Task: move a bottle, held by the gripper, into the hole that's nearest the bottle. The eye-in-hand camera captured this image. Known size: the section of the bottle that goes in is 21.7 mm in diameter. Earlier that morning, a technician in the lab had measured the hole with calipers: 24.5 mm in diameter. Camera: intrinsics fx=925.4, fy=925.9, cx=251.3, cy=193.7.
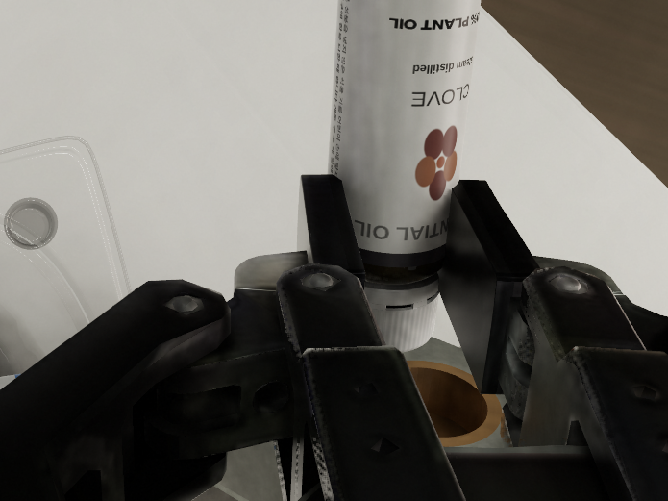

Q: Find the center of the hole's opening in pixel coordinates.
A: [429, 400]
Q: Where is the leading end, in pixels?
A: [378, 325]
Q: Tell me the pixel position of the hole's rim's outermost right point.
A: [487, 410]
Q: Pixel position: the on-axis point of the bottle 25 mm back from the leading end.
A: [389, 209]
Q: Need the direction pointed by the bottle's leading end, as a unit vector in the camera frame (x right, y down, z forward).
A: [-0.02, 0.92, 0.39]
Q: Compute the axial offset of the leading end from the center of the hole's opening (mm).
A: 22.5
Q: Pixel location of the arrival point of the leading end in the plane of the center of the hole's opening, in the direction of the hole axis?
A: [368, 419]
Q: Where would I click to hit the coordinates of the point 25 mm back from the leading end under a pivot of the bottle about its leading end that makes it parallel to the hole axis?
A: [391, 210]
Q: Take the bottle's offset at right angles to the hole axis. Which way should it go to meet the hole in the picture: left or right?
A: Right
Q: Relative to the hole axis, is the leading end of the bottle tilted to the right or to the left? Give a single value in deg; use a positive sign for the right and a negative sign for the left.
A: 1
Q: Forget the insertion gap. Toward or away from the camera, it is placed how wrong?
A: Too much toward the camera
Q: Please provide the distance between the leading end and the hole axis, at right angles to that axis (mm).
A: 15.5
